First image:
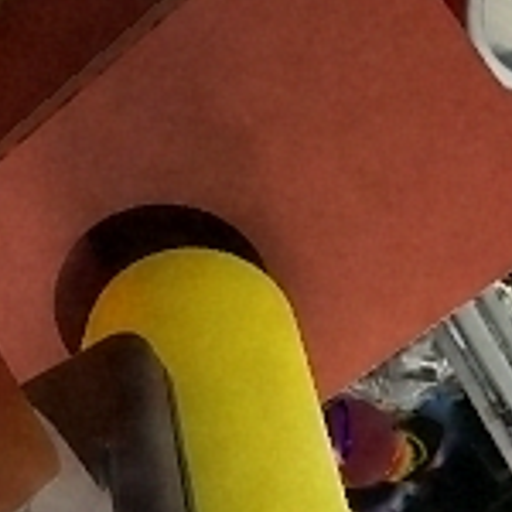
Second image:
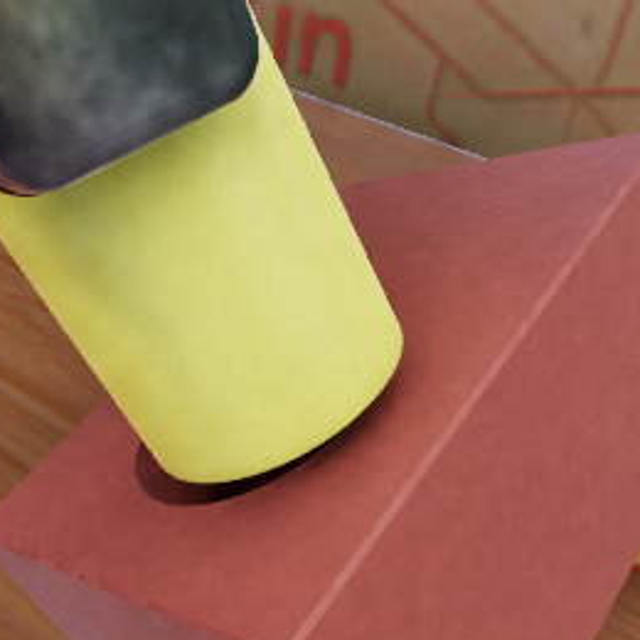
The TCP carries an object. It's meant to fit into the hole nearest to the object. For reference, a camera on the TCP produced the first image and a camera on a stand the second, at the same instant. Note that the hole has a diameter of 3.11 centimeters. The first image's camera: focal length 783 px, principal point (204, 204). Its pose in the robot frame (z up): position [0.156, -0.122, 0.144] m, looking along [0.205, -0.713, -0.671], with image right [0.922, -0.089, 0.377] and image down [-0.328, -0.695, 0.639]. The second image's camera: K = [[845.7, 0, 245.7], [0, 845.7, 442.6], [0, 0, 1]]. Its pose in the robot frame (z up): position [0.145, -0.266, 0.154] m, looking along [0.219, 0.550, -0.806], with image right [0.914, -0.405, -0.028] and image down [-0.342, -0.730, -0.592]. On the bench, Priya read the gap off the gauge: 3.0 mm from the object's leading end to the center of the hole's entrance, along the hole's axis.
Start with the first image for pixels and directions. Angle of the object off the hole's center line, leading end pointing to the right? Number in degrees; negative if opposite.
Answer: 0
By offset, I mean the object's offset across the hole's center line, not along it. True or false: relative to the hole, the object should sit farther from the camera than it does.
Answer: False
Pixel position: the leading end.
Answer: (192, 345)
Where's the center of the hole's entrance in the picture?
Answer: (164, 307)
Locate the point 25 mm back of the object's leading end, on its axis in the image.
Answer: (192, 455)
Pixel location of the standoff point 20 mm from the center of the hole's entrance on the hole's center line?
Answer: (158, 385)
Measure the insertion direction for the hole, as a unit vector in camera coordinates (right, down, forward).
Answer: [-0.02, -0.33, 0.94]
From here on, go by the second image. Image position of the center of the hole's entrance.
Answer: (250, 408)
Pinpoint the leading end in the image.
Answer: (274, 389)
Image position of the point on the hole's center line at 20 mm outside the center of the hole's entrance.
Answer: (161, 262)
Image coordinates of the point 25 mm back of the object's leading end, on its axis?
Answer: (155, 184)
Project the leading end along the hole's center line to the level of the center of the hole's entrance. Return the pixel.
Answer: (286, 410)
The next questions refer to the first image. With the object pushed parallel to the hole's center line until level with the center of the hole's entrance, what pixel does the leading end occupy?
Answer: (192, 335)
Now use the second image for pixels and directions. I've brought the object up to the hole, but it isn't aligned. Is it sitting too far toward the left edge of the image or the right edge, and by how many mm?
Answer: The right edge, 3.4 mm
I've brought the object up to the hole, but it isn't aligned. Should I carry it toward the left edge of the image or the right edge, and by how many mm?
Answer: The left edge, 3.4 mm
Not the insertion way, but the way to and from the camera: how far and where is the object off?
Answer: 4.8 mm too close to the camera
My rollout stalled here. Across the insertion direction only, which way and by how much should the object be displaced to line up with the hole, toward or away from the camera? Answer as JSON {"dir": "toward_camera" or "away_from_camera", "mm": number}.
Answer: {"dir": "away_from_camera", "mm": 4.8}
